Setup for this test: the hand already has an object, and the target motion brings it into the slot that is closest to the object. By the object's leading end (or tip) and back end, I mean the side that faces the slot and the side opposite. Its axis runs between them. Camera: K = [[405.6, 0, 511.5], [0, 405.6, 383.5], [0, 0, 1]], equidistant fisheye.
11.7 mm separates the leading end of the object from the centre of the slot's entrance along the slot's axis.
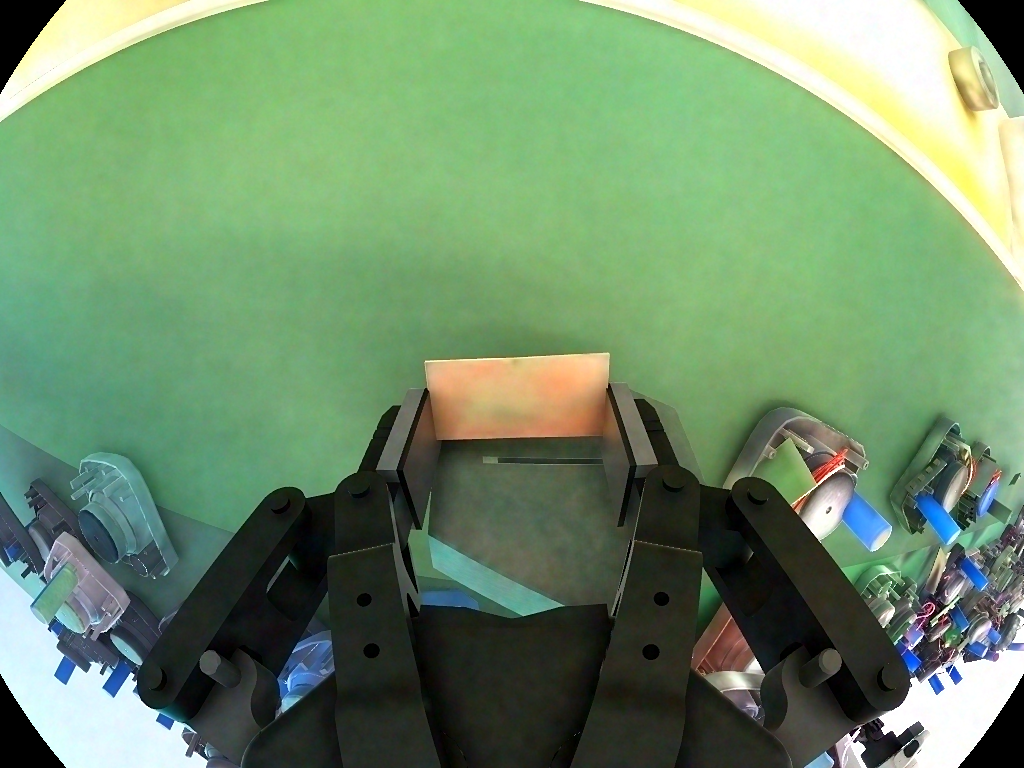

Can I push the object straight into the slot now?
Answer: Not yet. Swing the object's back end 15° right and 15° closer to the camera, pivoting on its leading end. Turn it 6° counterclockwise, as seen from its back end. Shift the object 19.8 mm right and 7.2 mm farther from the camera. Then guide it straight in.
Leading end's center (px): [518, 438]
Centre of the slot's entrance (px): [577, 461]
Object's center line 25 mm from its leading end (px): [512, 360]
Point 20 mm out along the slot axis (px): [592, 420]
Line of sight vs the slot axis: 39°
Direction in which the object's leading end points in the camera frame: [0.08, 0.91, 0.41]
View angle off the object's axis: 58°
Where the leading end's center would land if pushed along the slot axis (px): [514, 461]
